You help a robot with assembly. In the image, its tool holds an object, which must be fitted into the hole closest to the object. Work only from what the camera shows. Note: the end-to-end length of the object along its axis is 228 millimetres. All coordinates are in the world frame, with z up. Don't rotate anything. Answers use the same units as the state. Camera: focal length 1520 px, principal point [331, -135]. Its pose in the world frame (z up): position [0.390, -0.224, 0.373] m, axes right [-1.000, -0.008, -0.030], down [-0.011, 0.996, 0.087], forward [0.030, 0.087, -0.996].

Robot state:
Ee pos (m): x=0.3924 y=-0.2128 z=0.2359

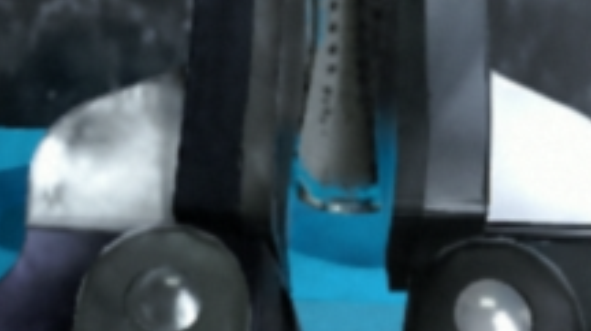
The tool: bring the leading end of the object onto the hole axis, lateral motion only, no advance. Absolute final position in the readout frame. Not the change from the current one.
x=0.3898 y=-0.2141 z=0.2350
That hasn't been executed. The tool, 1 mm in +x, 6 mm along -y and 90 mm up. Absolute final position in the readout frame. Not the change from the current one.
x=0.3934 y=-0.2188 z=0.3259
